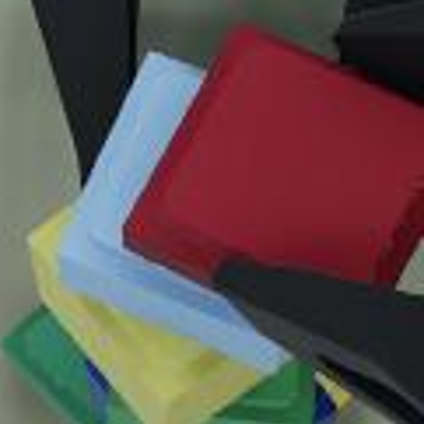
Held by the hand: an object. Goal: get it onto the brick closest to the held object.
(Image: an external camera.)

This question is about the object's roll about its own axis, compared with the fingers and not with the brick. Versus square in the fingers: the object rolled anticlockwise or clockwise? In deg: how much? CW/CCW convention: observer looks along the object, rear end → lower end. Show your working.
Across its lower end, its midline runs from [178, 146] to [413, 254]
Square in the fingers, that would run from [179, 144] to [412, 256]
So it's rolled about 1° anticlockwise
So: Anticlockwise, 1°
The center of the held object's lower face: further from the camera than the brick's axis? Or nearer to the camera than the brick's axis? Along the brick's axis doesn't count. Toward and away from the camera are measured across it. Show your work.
Lower end at [293, 199], brick at [214, 183]
Gap along the axis ≈ 4.2 mm
Pushed straight on, it lands at [291, 207]
Its miss has a component of 16.0 px nearer to the camera
Scale that way ≈ 7.29 px/mm
Offset = 16.0 / 7.29 = 2.2 mm
So: Nearer
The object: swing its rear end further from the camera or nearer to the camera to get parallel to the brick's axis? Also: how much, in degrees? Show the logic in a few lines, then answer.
If it were straight, the object would be seen about 16° from end-on
It's seen about 17° from end-on
Its rear end leans 17 - 16 = 1° further from the camera, so its lower end points nearer to the camera
So: Nearer, 1°
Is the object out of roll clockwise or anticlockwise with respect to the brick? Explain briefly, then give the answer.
Across its lower end, its midline runs from [178, 146] to [413, 254]
Matched to the brick, that would run from [174, 153] to [417, 246]
So it's rolled about 4° clockwise
So: Clockwise
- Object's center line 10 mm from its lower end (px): [298, 176]
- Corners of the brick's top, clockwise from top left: [159, 60], [355, 132], [273, 314], [77, 234]
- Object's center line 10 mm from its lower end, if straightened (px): [297, 177]
